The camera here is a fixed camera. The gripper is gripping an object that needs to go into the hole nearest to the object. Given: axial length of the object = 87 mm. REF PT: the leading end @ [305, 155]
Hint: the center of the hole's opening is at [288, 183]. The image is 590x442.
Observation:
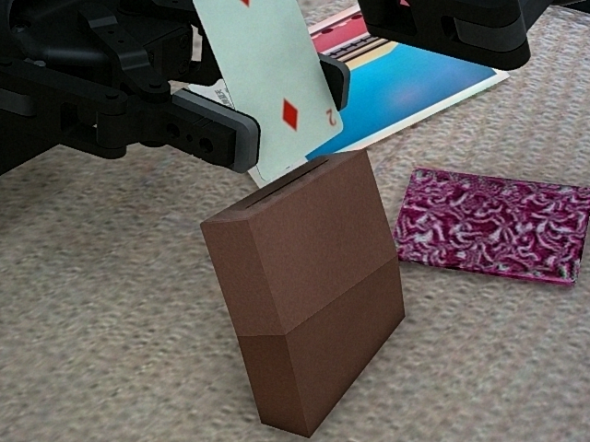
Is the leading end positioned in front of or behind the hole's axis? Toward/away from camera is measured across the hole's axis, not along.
In front
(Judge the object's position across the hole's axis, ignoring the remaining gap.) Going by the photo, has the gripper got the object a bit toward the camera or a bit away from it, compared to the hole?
A bit toward the camera, 10.6 mm.
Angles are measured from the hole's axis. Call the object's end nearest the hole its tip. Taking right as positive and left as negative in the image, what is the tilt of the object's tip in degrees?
3.9°
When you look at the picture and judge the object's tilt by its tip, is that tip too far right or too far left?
The tip is too far right.
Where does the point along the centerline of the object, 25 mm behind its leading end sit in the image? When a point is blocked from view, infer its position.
[283, 97]
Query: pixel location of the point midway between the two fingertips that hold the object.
[294, 116]
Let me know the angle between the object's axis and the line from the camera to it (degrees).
78.8
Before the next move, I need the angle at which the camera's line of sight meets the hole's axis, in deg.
78.3
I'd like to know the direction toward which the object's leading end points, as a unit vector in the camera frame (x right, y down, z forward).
[0.36, 0.90, 0.23]
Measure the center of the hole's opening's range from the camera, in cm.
57.6 cm
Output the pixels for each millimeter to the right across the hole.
2.5
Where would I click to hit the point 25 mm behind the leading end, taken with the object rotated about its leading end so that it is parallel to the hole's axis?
[287, 95]
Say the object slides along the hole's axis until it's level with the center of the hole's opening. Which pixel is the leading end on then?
[313, 181]
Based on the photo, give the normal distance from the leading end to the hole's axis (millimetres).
14.6
